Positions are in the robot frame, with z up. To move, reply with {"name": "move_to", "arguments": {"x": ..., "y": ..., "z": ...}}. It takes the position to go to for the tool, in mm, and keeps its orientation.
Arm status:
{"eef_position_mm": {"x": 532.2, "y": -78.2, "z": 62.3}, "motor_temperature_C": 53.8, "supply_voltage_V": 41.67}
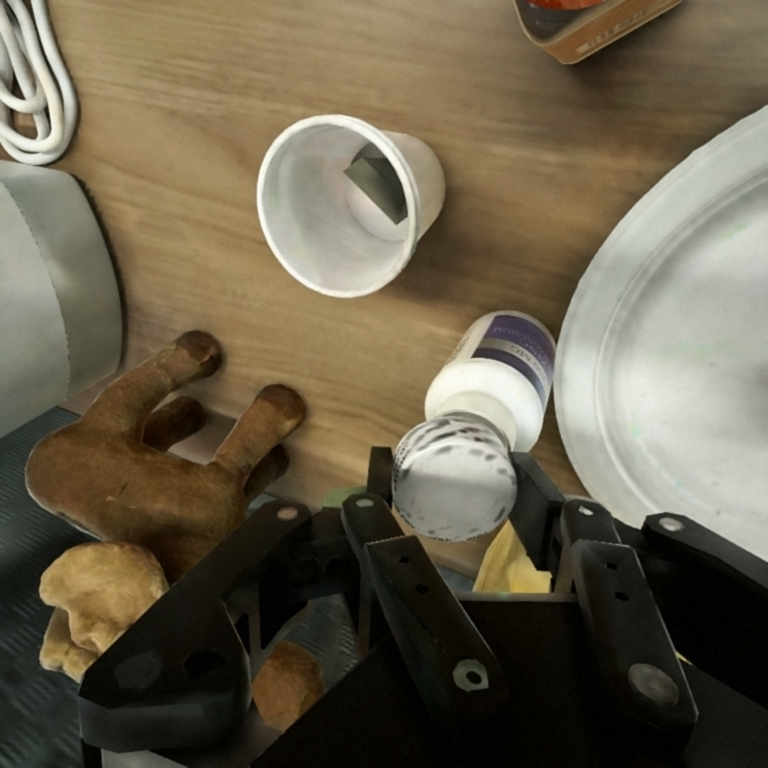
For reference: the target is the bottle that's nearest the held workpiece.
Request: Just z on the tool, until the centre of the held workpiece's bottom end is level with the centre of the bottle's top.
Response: {"name": "move_to", "arguments": {"x": 532.2, "y": -78.2, "z": 51.0}}
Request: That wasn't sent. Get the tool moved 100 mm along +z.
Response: {"name": "move_to", "arguments": {"x": 532.2, "y": -78.2, "z": 162.3}}
